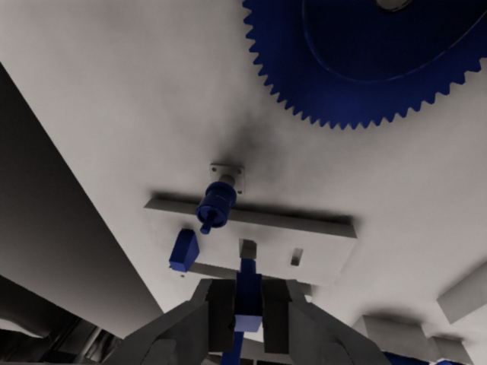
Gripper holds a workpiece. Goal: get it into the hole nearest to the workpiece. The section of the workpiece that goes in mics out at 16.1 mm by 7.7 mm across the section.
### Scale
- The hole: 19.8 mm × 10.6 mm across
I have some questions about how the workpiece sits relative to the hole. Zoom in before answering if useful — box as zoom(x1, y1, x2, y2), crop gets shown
zoom(200, 210, 330, 340)
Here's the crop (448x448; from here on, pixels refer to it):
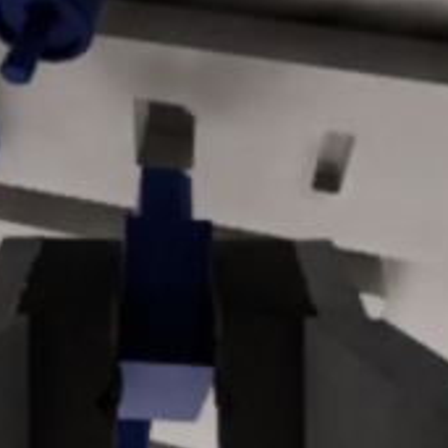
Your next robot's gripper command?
Swing the workpiece's back end 10° left, pivoting on its leading end. Turn it 6° counterclockwise, as seen from its back end. Shift the workpiece 1.6 mm left and 4.5 mm farther from the camera. Then guide it straight in.
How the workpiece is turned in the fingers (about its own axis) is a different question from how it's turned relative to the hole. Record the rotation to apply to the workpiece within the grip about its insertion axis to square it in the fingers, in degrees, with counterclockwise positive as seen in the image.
+7°
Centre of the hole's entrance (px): [164, 138]
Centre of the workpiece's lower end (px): [162, 197]
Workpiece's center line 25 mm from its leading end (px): [160, 390]
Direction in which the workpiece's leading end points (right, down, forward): [0.02, -0.60, 0.80]
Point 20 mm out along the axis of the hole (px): [139, 252]
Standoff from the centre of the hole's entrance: 13.0 mm
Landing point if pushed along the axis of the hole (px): [176, 126]
